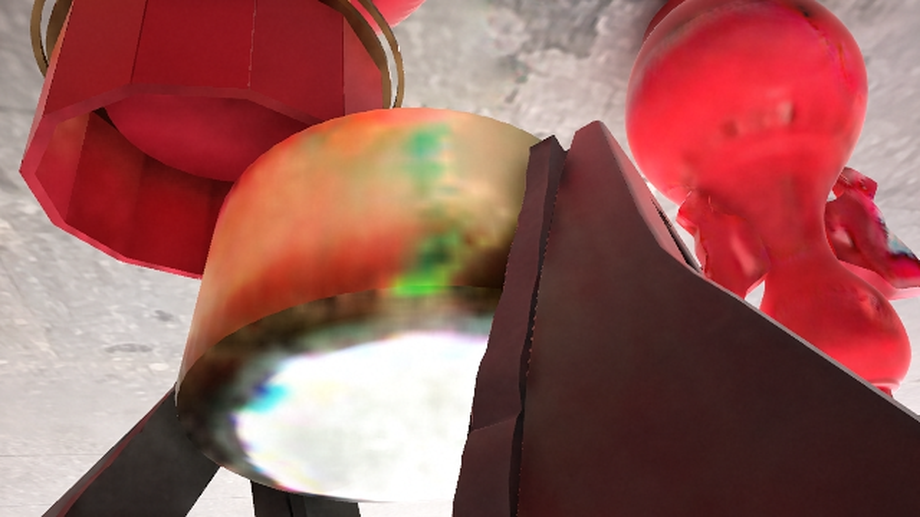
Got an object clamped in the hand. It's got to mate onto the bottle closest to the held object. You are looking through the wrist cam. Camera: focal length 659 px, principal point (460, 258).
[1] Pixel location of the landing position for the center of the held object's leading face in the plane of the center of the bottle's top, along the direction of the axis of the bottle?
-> (409, 210)

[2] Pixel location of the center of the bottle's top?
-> (218, 203)

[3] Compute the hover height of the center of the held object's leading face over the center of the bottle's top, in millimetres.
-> 6.5 mm

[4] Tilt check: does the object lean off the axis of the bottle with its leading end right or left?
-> right

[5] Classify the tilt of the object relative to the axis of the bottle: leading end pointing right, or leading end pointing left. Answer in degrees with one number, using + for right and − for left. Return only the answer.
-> 2

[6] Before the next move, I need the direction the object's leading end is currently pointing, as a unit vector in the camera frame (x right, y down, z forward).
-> [-0.09, -0.77, 0.63]

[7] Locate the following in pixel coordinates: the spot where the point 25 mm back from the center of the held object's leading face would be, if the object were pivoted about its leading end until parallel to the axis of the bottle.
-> (426, 464)

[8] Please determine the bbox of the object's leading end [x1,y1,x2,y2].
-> [216, 102, 599, 352]

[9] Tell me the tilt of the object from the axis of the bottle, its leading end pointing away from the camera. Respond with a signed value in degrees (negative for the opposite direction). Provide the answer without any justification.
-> 10

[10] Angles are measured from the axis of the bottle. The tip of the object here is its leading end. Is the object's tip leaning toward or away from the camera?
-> It's leaning away from the camera.

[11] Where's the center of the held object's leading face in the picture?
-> (412, 255)
